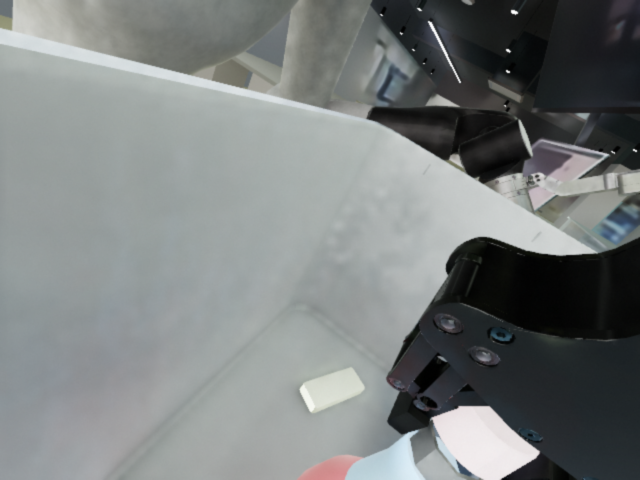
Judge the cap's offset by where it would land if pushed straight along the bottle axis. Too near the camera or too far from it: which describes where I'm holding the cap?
Too near the camera.
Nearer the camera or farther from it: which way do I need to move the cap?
Farther from it.
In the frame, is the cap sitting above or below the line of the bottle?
Above
